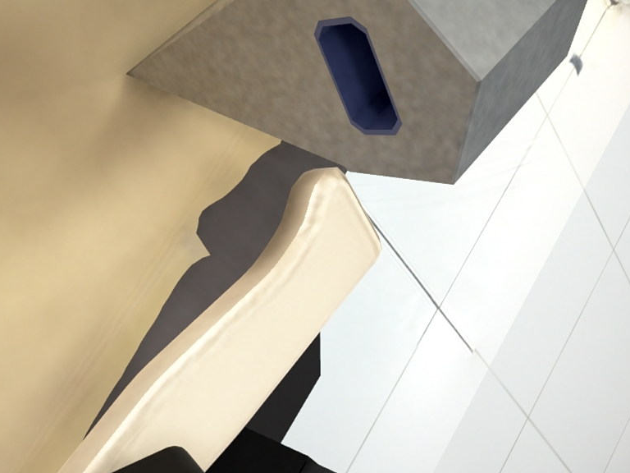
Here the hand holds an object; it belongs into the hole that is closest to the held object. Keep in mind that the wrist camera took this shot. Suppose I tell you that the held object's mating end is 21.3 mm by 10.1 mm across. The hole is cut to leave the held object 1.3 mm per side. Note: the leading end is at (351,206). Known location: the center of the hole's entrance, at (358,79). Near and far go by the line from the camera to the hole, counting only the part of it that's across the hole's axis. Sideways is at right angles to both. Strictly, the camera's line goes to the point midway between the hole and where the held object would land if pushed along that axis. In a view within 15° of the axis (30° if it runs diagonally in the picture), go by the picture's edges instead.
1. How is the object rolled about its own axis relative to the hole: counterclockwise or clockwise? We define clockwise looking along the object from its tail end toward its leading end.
counterclockwise
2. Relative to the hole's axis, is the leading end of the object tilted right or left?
left
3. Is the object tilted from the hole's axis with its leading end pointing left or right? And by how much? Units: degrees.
left, 2°
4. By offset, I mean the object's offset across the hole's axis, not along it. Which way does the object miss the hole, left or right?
right
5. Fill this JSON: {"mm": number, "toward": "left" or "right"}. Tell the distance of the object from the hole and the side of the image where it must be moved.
{"mm": 15.6, "toward": "left"}
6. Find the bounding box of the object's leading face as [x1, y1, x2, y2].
[316, 162, 385, 246]
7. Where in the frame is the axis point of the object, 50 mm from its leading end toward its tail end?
(170,413)
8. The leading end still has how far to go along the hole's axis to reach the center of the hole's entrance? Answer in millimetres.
24.0 mm
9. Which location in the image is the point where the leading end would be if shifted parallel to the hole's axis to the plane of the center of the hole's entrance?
(425,127)
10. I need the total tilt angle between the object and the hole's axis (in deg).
2°
